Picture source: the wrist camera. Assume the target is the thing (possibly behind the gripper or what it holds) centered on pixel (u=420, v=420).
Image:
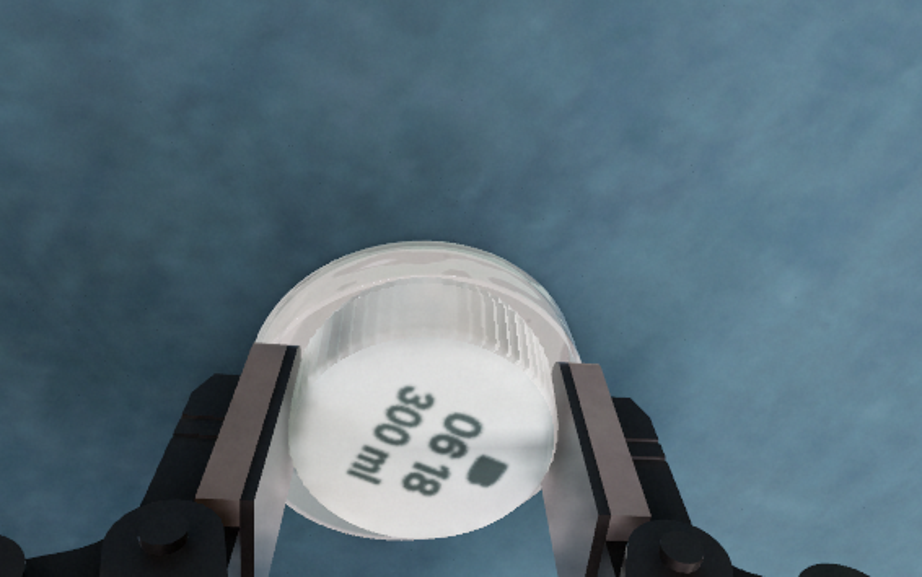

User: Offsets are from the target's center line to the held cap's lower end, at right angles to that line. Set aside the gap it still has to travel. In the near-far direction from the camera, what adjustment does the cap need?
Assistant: Move it farther from the camera.
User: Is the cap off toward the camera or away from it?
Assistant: toward
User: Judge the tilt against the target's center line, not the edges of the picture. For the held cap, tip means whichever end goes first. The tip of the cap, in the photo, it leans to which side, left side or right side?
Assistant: right
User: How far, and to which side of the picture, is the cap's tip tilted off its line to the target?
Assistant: 5° to the right
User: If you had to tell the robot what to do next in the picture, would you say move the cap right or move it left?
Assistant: I'd say move it left.
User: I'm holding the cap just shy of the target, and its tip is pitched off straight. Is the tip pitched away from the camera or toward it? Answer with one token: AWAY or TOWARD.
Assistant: AWAY
